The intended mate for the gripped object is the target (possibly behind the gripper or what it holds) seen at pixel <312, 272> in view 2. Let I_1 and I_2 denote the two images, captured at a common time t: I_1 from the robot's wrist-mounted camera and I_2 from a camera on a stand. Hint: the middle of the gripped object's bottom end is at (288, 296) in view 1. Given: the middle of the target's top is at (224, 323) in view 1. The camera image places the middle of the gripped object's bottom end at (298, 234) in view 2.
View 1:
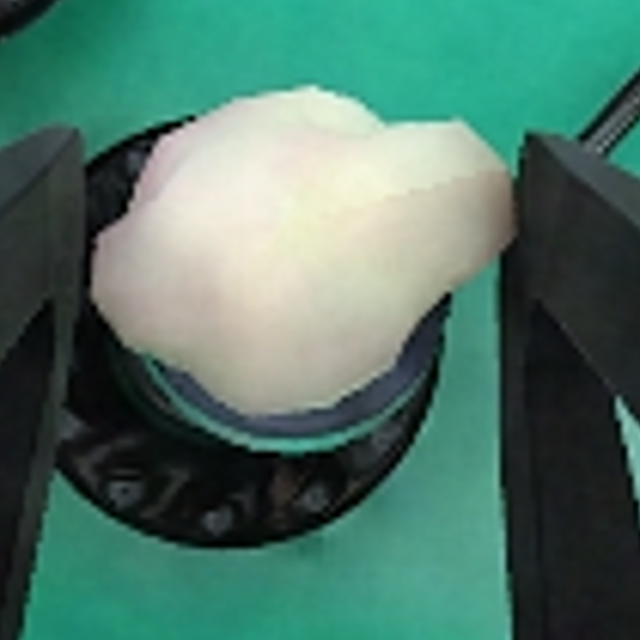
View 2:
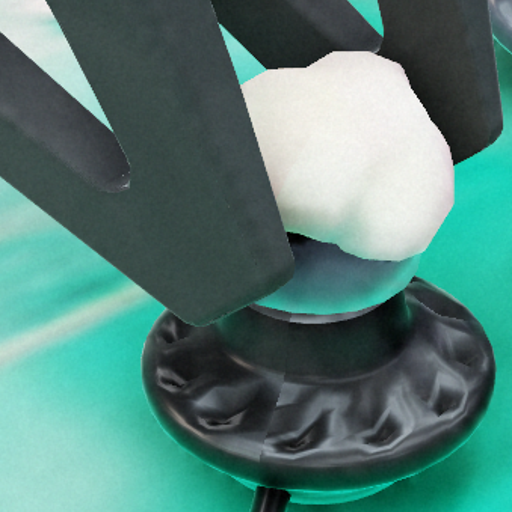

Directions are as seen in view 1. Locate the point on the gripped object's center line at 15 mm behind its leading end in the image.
(295, 242)

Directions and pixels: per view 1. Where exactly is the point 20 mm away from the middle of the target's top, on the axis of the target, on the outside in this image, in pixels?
(222, 308)

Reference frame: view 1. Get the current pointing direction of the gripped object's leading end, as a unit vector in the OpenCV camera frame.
[-0.03, 0.29, 0.96]

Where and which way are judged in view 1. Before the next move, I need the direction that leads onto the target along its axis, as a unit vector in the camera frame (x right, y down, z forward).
[-0.04, 0.11, 0.99]

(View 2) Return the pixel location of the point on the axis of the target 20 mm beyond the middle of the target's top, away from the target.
(313, 109)

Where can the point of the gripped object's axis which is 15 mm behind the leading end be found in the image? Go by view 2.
(322, 112)

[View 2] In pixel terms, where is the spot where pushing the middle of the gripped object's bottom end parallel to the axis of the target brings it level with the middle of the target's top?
(299, 298)

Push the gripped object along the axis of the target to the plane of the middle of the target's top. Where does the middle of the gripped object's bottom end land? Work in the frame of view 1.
(284, 303)

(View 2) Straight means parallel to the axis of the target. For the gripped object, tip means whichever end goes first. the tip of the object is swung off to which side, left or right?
left

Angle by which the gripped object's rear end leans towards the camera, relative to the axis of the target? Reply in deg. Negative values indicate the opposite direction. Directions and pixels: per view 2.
6

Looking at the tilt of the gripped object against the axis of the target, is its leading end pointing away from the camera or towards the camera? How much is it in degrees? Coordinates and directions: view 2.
Away, 6°

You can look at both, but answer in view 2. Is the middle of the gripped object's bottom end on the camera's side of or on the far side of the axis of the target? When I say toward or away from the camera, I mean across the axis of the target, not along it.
Camera's side
